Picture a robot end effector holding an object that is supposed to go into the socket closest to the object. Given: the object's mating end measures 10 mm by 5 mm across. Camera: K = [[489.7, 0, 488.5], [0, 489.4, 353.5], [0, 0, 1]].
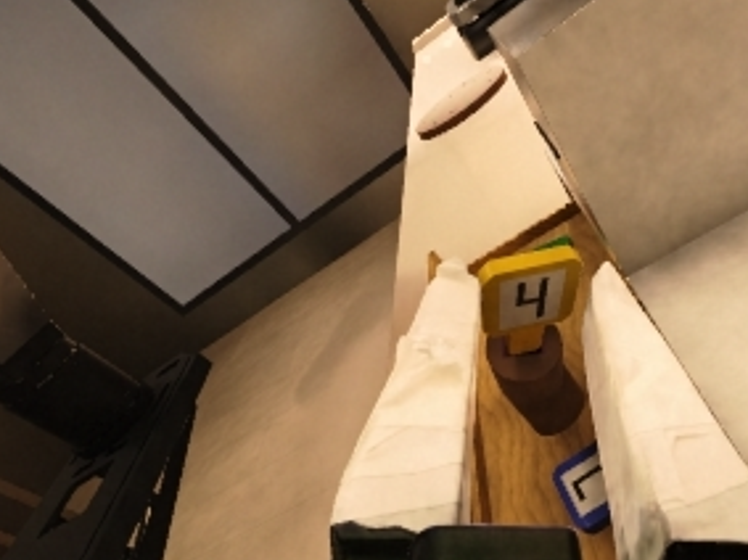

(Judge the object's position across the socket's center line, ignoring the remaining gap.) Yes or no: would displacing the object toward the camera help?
No

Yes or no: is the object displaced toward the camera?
Yes

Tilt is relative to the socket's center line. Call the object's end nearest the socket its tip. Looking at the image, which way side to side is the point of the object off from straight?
Left

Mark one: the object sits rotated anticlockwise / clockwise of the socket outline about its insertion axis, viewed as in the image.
anticlockwise

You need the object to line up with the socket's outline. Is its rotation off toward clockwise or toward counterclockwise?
It's off toward counterclockwise.

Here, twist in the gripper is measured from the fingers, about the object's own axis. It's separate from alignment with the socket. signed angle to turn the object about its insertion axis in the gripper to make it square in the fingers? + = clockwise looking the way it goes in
+16°

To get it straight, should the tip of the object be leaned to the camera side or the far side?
Lean it 9° to the far side.

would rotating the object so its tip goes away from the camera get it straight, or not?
yes
